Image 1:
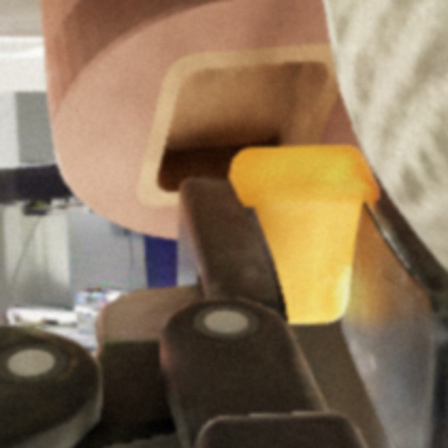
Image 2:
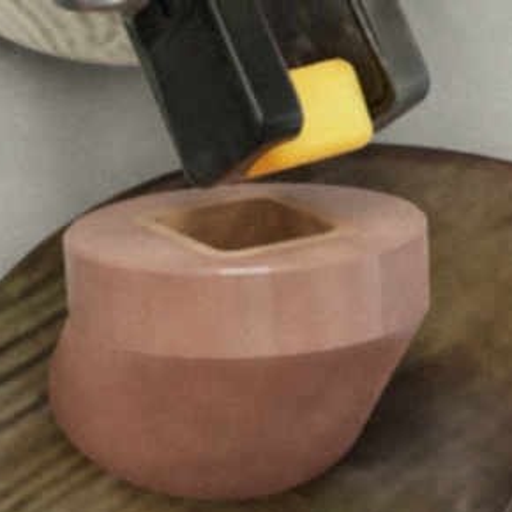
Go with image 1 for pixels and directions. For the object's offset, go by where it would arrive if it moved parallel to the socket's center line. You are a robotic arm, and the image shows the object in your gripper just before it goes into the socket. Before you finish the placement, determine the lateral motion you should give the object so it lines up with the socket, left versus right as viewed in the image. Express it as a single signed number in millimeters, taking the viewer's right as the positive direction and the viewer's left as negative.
-2.8 mm
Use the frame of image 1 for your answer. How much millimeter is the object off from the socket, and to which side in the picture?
2.8 mm to the right
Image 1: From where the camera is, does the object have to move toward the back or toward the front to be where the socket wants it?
front
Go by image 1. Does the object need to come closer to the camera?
Yes.
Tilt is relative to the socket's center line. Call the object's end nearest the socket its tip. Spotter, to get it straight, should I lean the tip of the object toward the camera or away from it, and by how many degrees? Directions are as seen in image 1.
Toward the camera, 16°
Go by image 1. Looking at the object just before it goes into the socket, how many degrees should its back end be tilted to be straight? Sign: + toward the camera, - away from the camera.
-16°
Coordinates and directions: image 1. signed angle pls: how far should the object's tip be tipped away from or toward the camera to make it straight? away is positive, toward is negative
-16°
